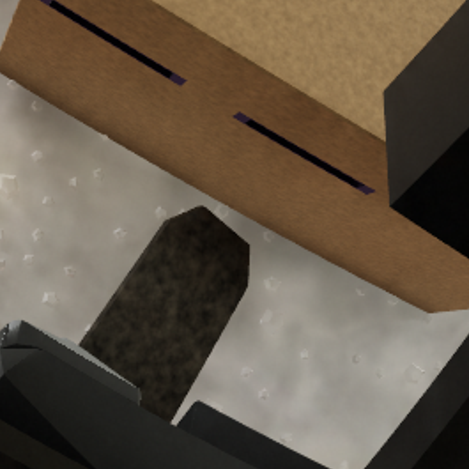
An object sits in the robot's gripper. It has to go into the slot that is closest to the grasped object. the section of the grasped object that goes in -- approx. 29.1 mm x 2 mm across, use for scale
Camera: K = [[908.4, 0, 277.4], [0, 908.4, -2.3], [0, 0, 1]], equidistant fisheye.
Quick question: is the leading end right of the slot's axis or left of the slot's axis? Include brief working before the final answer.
Leading end at (225,225), slot at (305,154)
Gap along the axis ≈ 20.2 mm
Pushed straight in, it lands at (259,151)
Its miss has a component of 42.8 px left
Scale that way ≈ 4.31 px/mm
Offset = 42.8 / 4.31 = 9.9 mm
So: Left
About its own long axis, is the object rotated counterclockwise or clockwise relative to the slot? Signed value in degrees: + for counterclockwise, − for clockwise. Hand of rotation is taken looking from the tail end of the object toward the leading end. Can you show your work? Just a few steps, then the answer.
Across its leading end, its midline runs from (199,203) to (250,247)
Matched to the slot, that would run from (193,203) to (256,247)
So it's rolled about 19° clockwise
So: -19
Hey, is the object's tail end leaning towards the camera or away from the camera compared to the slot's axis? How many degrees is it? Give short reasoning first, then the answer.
If it were straight, the object would be seen about 75° from end-on
It's seen about 75° from end-on
Its tail end leans 75 - 75 = 0°
So: 0°
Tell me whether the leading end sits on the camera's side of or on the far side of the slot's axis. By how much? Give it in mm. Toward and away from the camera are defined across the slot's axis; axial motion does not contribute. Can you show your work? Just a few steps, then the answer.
Leading end at (225,225), slot at (305,154)
Gap along the axis ≈ 20.2 mm
Pushed straight in, it lands at (259,151)
Its miss has a component of 15.4 px away from the camera
Scale that way ≈ 1.54 px/mm
Offset = 15.4 / 1.54 = 10.0 mm
So: Far side, 10.0 mm
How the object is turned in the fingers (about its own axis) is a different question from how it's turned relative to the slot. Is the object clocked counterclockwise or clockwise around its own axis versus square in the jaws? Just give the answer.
Clockwise
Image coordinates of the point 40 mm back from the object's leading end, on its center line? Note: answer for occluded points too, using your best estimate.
(133,373)
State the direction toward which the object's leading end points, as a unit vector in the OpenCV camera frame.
[0.48, -0.73, 0.48]
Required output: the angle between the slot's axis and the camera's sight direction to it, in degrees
69°
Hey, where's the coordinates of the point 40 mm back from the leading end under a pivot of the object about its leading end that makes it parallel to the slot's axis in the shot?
(151,382)
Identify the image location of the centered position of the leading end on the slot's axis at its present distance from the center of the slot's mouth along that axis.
(270,232)
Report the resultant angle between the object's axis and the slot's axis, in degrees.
6°
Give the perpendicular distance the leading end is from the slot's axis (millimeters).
14.1 mm
